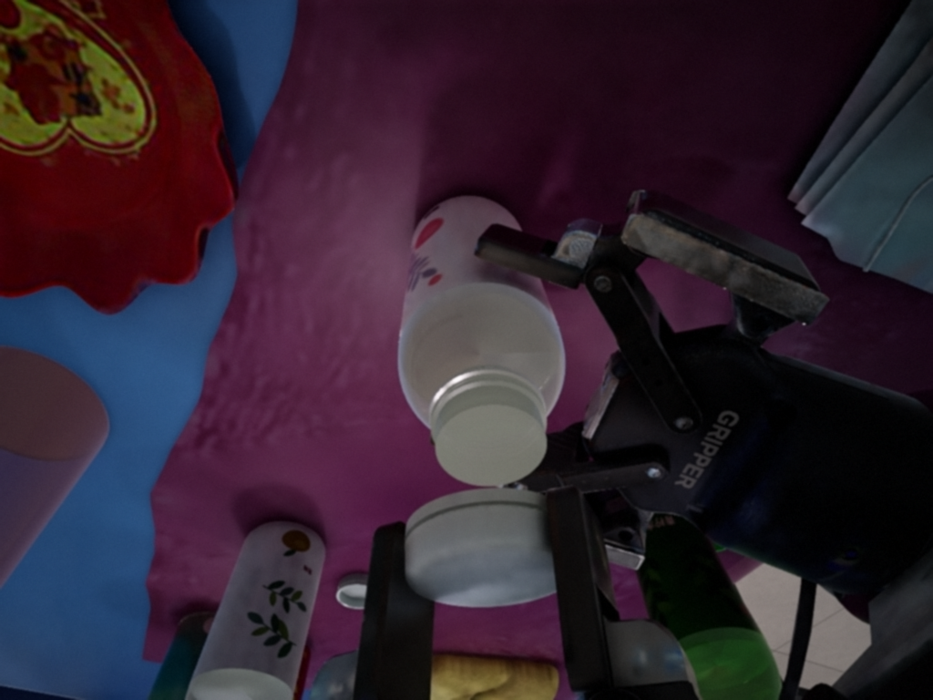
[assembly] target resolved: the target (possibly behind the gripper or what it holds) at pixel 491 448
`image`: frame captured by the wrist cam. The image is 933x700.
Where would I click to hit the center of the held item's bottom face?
x=488, y=528
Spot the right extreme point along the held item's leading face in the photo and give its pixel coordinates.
x=570, y=522
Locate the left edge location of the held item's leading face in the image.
x=406, y=534
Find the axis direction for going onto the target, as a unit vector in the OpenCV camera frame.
[-0.03, -0.56, 0.83]
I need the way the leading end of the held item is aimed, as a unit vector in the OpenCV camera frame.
[-0.04, -0.73, 0.69]
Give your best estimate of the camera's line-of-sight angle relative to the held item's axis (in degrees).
66
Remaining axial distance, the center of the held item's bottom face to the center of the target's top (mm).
39 mm
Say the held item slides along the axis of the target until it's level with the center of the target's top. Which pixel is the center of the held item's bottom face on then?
x=479, y=420
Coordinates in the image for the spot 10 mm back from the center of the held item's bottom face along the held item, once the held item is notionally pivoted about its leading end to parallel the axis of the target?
x=491, y=566
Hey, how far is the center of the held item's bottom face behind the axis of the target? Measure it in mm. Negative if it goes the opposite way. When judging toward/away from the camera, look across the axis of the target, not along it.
-12
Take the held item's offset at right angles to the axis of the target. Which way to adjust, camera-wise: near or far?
Far.
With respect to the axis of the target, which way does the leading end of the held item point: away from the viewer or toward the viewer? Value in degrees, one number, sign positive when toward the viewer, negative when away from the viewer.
+13
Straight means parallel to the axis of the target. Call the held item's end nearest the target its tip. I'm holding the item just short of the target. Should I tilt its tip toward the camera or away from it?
Away from the camera.
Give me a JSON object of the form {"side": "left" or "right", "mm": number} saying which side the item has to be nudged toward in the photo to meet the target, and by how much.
{"side": "right", "mm": 3}
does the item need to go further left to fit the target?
no
